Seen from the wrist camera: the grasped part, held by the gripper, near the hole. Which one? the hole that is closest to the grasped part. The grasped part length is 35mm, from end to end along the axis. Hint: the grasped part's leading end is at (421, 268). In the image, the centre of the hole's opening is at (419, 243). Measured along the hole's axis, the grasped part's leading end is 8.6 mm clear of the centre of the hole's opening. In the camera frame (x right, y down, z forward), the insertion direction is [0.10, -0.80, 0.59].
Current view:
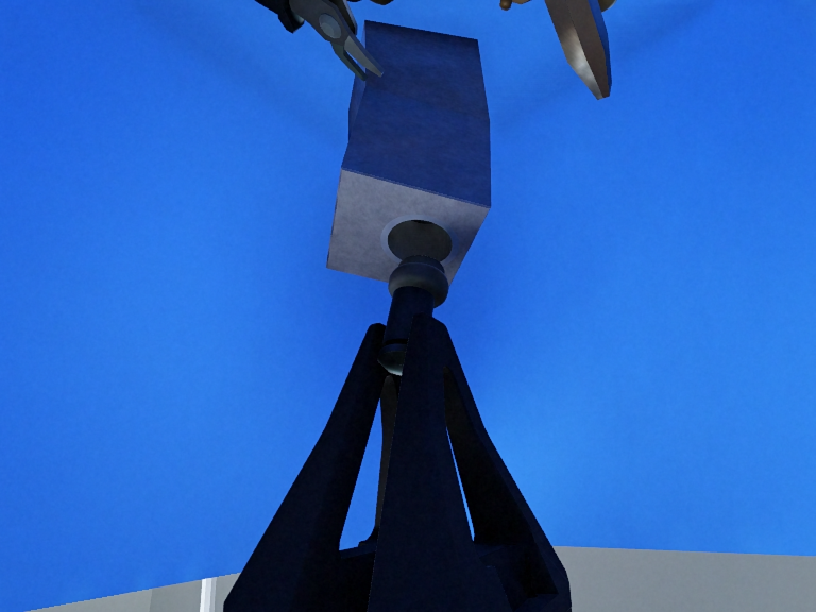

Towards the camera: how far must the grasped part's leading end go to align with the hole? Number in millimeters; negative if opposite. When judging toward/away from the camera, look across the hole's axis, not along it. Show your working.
Leading end at (421, 268), hole at (419, 243)
Gap along the axis ≈ 8.6 mm
Pushed straight in, it lands at (423, 248)
Its miss has a component of 4.4 px away from the camera
Scale that way ≈ 2.13 px/mm
Offset = 4.4 / 2.13 = 2.1 mm
=> 2.1
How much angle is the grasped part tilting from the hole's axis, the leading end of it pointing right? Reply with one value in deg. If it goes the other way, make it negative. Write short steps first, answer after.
Leading end at (421, 268)
10 mm back along its center line: (418, 292)
If it were straight, that would be at (419, 292)
The difference has a component of 0.8 px left
At about 3.25 px/mm, that's 0.8 / 3.25 = 0.2 mm
Its tail end leans asin(0.2 / 10) = 1° that way, so its leading end points right
=> 1
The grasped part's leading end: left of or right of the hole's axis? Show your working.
Leading end at (421, 268), hole at (419, 243)
Gap along the axis ≈ 8.6 mm
Pushed straight in, it lands at (423, 248)
Its miss has a component of 4.5 px right
Scale that way ≈ 3.03 px/mm
Offset = 4.5 / 3.03 = 1.5 mm
=> right
